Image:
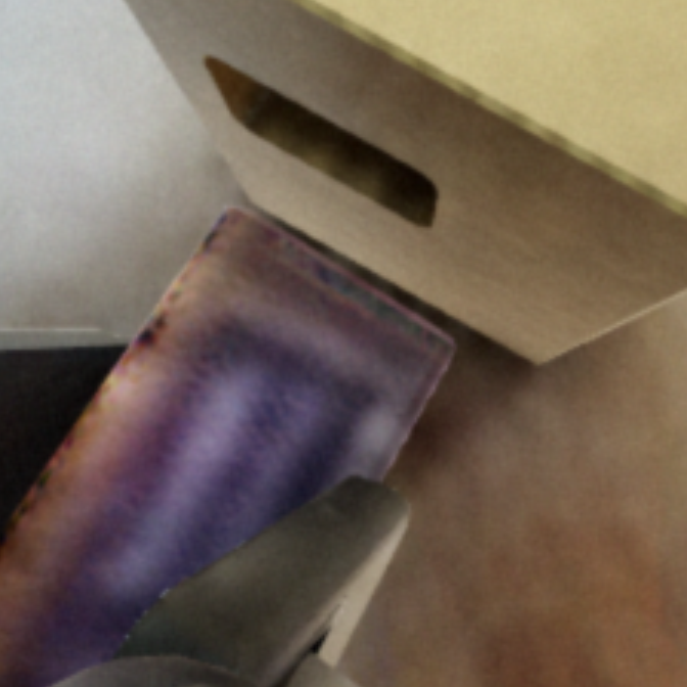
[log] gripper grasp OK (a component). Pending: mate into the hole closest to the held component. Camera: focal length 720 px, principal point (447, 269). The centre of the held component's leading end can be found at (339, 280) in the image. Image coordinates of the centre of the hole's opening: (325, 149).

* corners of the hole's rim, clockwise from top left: (195, 46), (440, 182), (431, 233), (236, 123)
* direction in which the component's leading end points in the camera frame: [0.49, -0.84, 0.24]
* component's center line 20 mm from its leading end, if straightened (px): (231, 453)
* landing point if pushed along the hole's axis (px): (395, 188)

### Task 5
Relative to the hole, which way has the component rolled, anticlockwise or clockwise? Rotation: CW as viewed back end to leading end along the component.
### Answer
clockwise

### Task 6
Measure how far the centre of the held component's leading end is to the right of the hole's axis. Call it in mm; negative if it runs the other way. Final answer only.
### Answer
8.5

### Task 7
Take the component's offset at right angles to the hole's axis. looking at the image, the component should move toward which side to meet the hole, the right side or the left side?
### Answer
the left side

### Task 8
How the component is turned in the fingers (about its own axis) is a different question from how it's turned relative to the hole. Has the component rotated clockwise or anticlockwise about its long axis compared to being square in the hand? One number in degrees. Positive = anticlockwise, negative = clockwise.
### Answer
-24

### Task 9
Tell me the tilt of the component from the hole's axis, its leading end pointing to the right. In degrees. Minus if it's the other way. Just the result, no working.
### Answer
0

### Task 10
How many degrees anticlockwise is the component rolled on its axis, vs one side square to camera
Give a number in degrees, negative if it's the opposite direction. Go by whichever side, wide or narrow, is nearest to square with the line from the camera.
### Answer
-5
